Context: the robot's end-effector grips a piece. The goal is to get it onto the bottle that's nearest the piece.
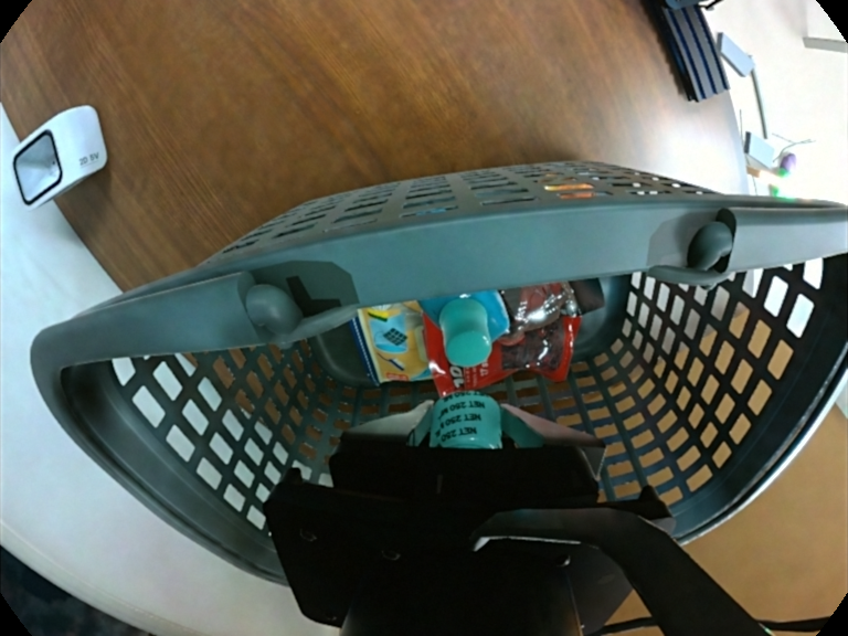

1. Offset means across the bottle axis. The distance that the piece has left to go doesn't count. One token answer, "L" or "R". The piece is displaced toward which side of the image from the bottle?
L
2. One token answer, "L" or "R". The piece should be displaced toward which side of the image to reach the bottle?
R
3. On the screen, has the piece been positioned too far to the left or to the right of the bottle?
It has been positioned too far to the left.
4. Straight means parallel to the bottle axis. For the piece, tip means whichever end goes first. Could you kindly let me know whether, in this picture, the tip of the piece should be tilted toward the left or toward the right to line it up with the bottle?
The tip should be tilted toward the left.
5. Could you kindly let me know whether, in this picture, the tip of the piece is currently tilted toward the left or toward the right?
The tip is tilted toward the right.
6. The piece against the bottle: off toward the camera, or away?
away
